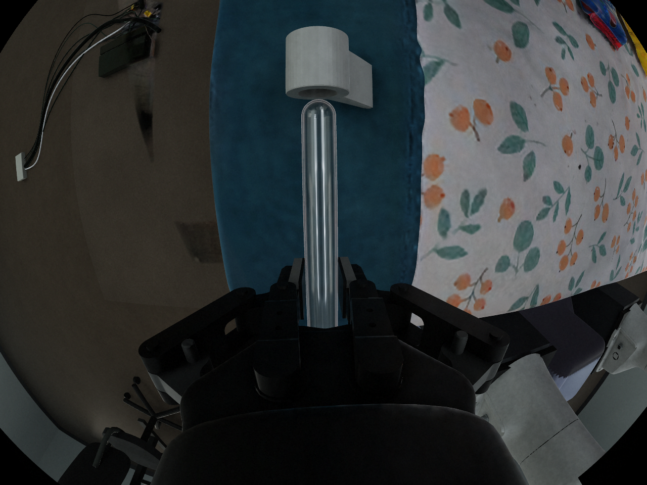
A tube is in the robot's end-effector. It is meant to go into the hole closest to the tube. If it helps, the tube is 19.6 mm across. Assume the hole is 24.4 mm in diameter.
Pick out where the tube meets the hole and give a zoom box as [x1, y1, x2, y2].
[220, 0, 420, 200]
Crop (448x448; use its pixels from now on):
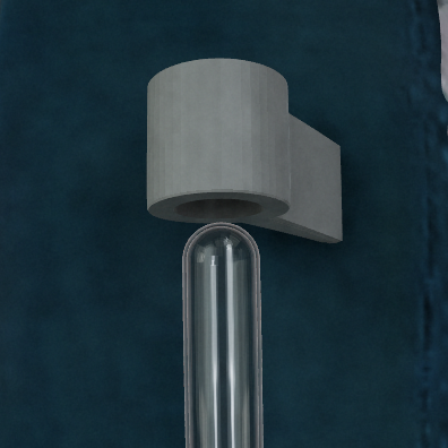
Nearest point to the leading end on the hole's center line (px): (219, 230)
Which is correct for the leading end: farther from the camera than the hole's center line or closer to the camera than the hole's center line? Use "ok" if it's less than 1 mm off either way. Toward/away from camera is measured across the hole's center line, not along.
Closer
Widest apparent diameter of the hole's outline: 90 px
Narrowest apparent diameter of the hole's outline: 20 px
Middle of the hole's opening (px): (218, 209)
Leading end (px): (220, 224)
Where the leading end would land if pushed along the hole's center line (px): (220, 202)
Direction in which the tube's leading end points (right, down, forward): [-0.02, -0.98, -0.21]
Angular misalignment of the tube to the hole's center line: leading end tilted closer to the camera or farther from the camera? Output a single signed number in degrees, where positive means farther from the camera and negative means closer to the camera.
7.3
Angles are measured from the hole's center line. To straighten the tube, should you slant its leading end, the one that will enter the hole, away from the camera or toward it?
toward
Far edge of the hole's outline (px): (219, 218)
